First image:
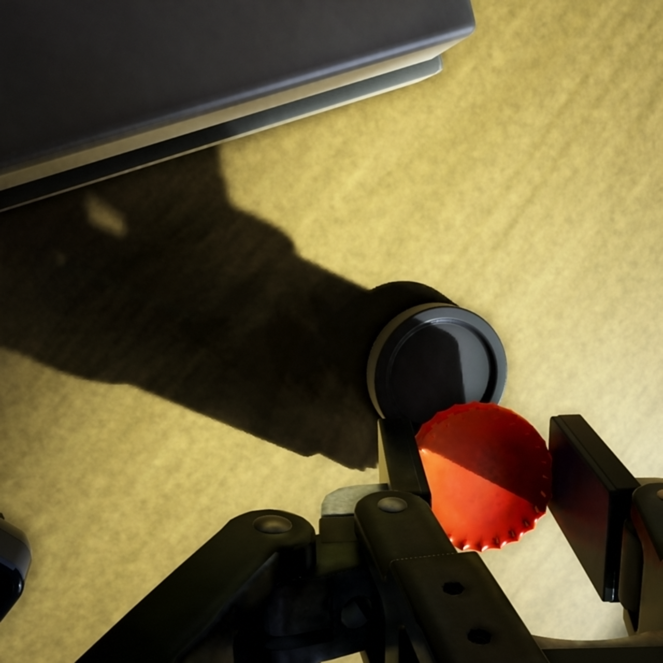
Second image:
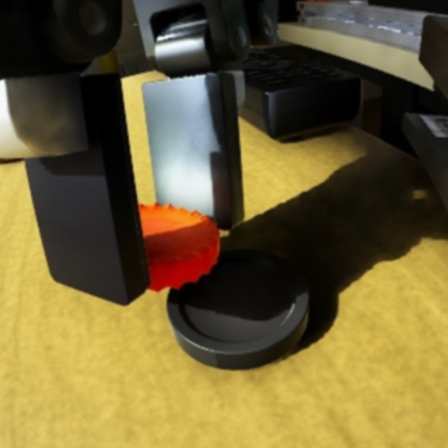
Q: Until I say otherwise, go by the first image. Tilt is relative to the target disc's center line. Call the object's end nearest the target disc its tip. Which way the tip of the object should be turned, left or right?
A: It should be turned to the left.
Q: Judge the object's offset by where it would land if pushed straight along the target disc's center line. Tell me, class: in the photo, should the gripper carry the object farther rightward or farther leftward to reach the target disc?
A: It should carry it farther leftward.
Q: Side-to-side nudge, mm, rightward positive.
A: -4.5 mm
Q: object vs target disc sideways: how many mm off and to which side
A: 4.5 mm, right
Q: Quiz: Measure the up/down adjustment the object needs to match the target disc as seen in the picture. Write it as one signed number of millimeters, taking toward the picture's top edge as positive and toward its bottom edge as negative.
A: +19.7 mm
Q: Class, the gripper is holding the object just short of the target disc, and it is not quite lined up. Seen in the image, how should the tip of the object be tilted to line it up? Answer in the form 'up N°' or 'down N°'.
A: up 2°
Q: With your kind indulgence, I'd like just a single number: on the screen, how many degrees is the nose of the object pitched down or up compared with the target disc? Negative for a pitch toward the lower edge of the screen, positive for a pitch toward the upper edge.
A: -2°
